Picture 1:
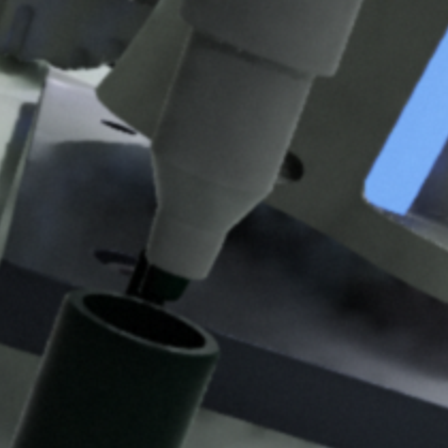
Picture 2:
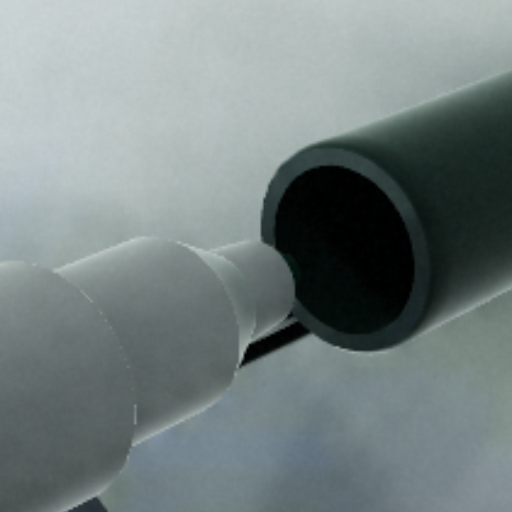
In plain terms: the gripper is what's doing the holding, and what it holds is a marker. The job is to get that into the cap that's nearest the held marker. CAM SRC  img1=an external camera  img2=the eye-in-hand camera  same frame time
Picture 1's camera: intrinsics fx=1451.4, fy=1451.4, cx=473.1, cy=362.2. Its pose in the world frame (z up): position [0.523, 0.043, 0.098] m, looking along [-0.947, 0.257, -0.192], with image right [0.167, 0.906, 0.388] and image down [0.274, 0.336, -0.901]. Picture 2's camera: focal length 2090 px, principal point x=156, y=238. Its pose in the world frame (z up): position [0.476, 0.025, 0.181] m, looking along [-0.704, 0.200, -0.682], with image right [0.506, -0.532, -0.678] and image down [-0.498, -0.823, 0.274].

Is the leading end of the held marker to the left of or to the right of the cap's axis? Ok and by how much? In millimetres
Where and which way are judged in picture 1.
1.1 mm right
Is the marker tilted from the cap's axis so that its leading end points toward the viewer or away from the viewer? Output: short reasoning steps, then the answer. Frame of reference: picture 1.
If it were straight, the marker would be seen about 77° from end-on
It's seen about 72° from end-on
Its rear end leans 77 - 72 = 5° toward the viewer, so its leading end points away from the viewer
=> Away
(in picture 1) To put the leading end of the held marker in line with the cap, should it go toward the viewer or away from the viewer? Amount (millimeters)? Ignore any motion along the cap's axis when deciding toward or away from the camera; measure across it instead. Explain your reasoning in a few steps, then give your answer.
Picture 1: leading end at x=163, y=299, cap at x=144, y=321
Picture 2: leading end at x=289, y=269, cap at x=343, y=250
Let g be the gap along the axis, d the offset away from picture 1's camera, and s the offset to the right in picture 1
s ≈ 1.1 mm
In picture 1 it looks 3.1 mm out along the axis: 0.97 g + 0.25 d = 3.1
In picture 2 it looks 4.5 mm out along the axis: 0.67 g + 0.73 d + 0.13 s = 4.5
Solving: g = 2.2 mm, d = 4.0 mm
=> 4.0 mm toward
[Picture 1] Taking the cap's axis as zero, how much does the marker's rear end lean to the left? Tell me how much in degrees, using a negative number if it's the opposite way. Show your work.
Leading end at x=163, y=299
20 mm back along its center line: x=224, y=131
If it were straight, that would be at x=228, y=130
The difference has a component of 3.0 px to the left
At about 9.5 px/mm, that's 3.0 / 9.5 = 0.3 mm
Its rear end leans asin(0.3 / 20) = 1° that way, so its leading end points to the right
=> 1
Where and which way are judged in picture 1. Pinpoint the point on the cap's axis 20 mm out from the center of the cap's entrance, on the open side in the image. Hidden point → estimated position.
x=209, y=150
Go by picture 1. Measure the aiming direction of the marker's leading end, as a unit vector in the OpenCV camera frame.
[-0.38, 0.88, 0.27]
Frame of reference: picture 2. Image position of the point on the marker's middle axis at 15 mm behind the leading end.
x=173, y=321
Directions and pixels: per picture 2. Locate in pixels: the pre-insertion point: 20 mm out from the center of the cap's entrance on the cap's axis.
x=173, y=326
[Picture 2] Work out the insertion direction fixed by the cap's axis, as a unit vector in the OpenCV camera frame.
[0.68, -0.27, 0.68]
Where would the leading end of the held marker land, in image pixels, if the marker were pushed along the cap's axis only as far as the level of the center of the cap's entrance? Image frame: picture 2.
x=307, y=261
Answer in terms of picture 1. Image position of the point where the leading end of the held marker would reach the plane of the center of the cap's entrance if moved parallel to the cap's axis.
x=157, y=316
